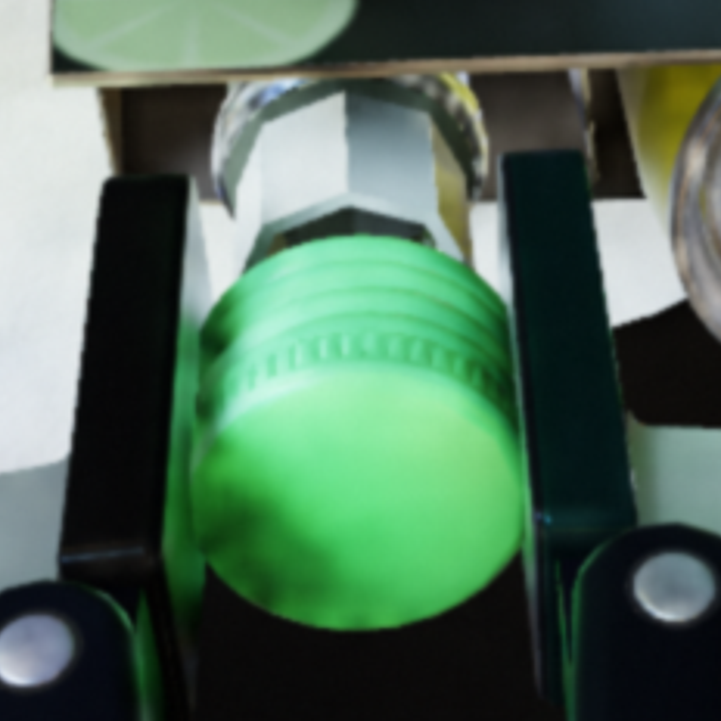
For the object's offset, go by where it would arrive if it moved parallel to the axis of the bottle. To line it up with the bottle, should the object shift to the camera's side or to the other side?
the other side
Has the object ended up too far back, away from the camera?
No
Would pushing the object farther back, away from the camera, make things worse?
No
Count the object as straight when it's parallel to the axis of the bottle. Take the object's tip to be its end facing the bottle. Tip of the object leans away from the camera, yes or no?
Yes
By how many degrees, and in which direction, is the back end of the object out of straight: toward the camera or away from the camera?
5°, toward the camera
